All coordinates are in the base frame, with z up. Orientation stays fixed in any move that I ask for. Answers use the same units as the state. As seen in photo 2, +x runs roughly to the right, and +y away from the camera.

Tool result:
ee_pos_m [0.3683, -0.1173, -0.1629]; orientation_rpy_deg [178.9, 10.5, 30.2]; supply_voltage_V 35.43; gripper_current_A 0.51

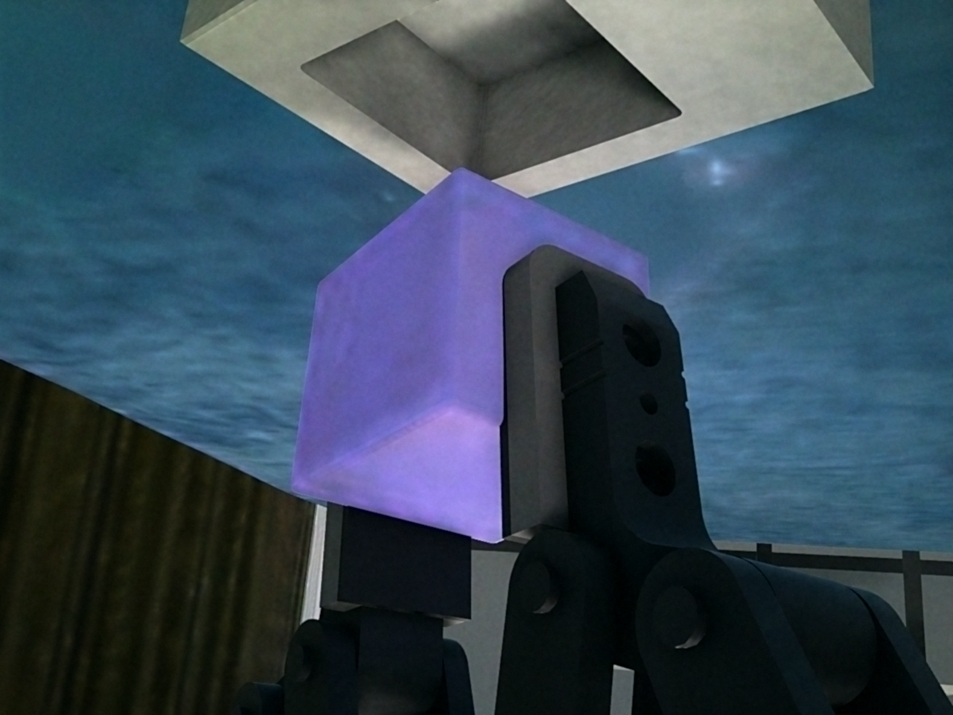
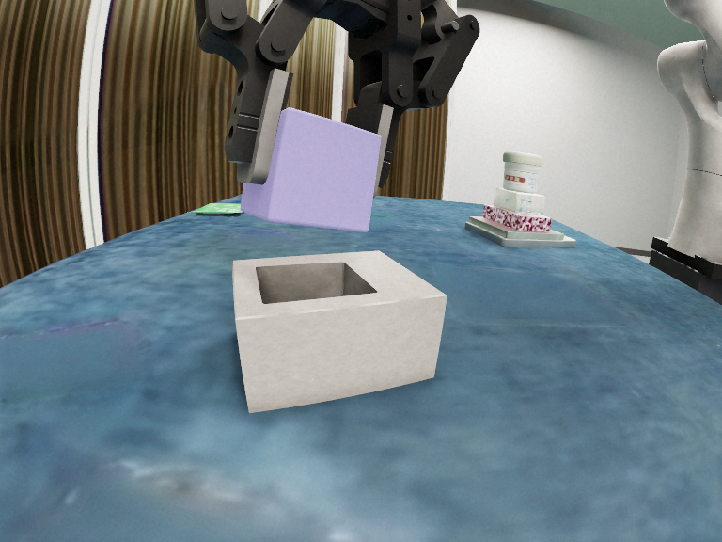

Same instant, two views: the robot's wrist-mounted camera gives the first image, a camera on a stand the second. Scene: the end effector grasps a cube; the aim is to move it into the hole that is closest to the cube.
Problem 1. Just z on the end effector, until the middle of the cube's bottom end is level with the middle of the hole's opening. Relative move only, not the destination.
[0.0000, 0.0000, -0.0257]
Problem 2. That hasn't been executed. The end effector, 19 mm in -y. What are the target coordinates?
[0.3683, -0.1363, -0.1629]
